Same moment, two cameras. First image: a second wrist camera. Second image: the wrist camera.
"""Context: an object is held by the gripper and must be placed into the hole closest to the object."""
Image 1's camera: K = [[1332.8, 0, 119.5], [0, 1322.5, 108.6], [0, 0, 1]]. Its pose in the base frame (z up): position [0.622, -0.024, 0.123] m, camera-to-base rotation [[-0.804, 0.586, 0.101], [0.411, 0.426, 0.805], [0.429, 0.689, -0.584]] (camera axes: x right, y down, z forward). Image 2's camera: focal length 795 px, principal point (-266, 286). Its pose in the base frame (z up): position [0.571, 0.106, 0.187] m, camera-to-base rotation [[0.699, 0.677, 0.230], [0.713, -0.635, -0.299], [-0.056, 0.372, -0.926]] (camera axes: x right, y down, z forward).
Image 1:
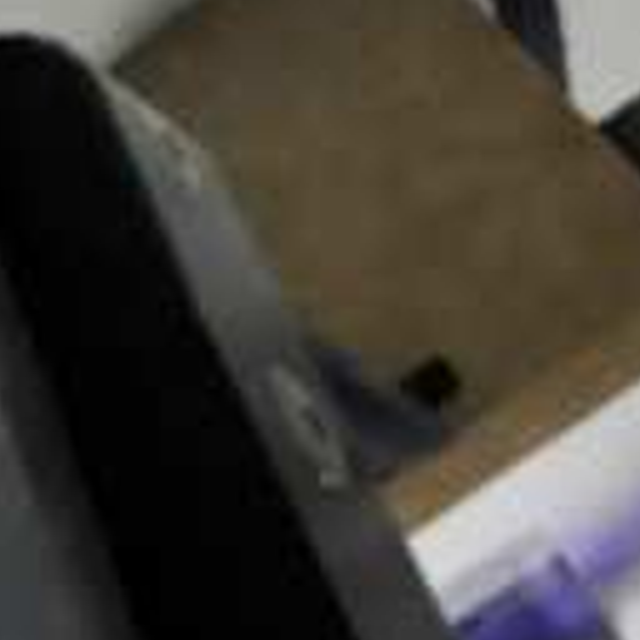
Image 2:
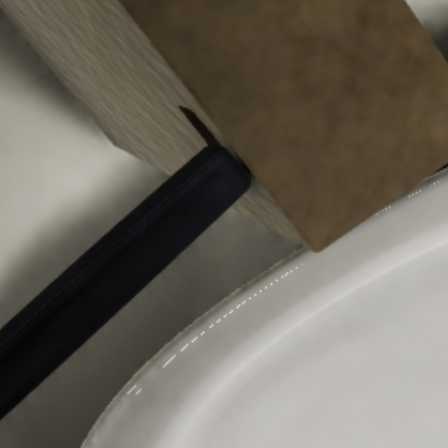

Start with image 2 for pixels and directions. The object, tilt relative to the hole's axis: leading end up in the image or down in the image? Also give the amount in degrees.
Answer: 6° up
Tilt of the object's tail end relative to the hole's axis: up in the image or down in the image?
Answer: Down
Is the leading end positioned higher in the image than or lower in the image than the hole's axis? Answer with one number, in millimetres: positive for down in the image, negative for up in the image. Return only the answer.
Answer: 5
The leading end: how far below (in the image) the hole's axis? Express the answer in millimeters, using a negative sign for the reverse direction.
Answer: 5
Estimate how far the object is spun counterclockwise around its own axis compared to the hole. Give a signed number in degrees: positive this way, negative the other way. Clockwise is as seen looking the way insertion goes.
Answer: -15
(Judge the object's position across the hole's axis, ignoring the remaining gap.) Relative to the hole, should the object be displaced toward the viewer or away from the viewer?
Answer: Away from the viewer
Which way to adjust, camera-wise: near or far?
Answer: Far.
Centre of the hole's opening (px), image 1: (413, 398)
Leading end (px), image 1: (419, 447)
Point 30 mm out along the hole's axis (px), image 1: (344, 324)
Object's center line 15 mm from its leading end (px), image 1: (378, 429)
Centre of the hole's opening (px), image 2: (208, 137)
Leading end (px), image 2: (236, 160)
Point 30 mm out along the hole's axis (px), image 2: (37, 270)
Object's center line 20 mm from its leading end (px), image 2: (123, 263)
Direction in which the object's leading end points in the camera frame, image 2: [0.64, -0.71, -0.29]
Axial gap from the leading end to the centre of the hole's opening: 0 mm
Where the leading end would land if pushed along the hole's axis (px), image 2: (238, 158)
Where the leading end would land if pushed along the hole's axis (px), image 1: (420, 448)
